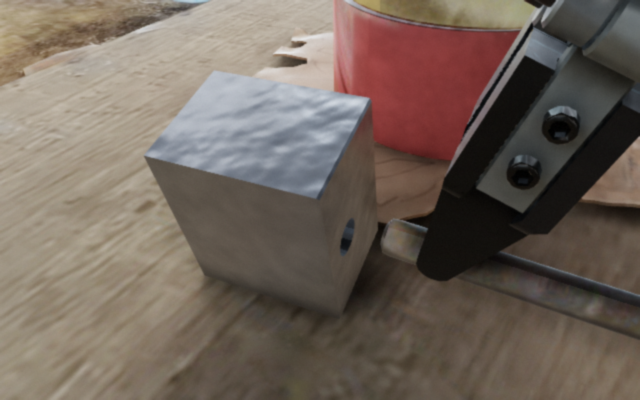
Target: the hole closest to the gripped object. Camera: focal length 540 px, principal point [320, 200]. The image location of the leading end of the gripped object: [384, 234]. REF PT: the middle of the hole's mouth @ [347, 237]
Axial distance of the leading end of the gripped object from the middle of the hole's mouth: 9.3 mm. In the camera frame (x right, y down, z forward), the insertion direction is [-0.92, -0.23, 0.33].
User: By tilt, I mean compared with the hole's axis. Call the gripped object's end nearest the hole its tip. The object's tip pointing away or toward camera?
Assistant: toward
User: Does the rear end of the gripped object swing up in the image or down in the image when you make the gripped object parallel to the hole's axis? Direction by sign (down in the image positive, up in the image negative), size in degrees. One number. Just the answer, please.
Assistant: -3
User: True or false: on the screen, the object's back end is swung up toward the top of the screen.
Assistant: False
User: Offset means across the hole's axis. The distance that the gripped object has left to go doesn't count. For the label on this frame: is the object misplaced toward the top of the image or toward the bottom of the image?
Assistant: Top
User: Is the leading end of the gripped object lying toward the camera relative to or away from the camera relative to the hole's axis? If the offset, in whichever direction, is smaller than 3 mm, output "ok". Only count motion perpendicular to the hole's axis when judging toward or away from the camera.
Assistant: ok
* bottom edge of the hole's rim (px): [342, 256]
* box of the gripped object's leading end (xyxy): [378, 217, 390, 251]
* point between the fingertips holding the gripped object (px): [429, 265]
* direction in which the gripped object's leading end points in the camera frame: [-0.91, -0.29, 0.28]
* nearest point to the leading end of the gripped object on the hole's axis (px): [382, 246]
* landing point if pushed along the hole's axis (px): [348, 224]
